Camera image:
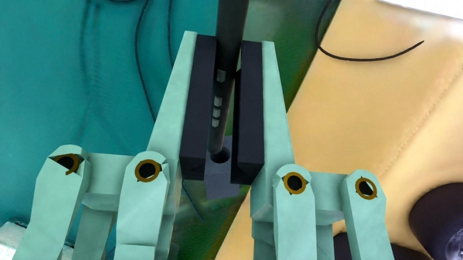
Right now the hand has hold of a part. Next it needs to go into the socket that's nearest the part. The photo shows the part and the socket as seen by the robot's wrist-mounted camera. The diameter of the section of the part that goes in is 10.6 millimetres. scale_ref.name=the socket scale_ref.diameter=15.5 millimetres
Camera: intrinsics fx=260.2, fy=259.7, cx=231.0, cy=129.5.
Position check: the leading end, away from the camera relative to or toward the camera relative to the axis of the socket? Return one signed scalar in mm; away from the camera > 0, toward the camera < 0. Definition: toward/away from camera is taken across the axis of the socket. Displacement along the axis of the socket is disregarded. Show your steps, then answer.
Leading end at (214, 148), socket at (219, 154)
Gap along the axis ≈ 14.2 mm
Pushed straight in, it lands at (214, 159)
Its miss has a component of 4.3 px toward the camera
Scale that way ≈ 1.16 px/mm
Offset = 4.3 / 1.16 = 3.7 mm
Final answer: -3.7

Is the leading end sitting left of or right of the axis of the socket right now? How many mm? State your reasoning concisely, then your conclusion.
Leading end at (214, 148), socket at (219, 154)
Gap along the axis ≈ 14.2 mm
Pushed straight in, it lands at (214, 159)
Its miss has a component of 5.5 px left
Scale that way ≈ 1.37 px/mm
Offset = 5.5 / 1.37 = 4.0 mm
Final answer: left, 4.0 mm

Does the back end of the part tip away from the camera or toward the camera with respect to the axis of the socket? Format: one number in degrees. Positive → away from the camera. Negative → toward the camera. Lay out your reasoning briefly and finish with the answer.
Leading end at (214, 148)
50 mm back along its center line: (220, 103)
If it were straight, that would be at (210, 95)
The difference has a component of 7.5 px toward the camera
At about 1.36 px/mm, that's 7.5 / 1.36 = 5.5 mm
Its back end leans asin(5.5 / 50) = 6° that way, so its leading end points away from the camera
Final answer: -6

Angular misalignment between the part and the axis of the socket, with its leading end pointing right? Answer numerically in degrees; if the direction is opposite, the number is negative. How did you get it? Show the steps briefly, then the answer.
Leading end at (214, 148)
50 mm back along its center line: (220, 103)
If it were straight, that would be at (210, 95)
The difference has a component of 8.9 px right
At about 1.9 px/mm, that's 8.9 / 1.9 = 4.7 mm
Its back end leans asin(4.7 / 50) = 5° that way, so its leading end points left
Final answer: -5
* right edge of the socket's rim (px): (230, 153)
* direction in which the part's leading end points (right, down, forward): [-0.12, 0.52, 0.84]
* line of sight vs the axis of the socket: 32°
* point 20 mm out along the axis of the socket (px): (219, 138)
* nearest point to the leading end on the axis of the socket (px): (219, 143)
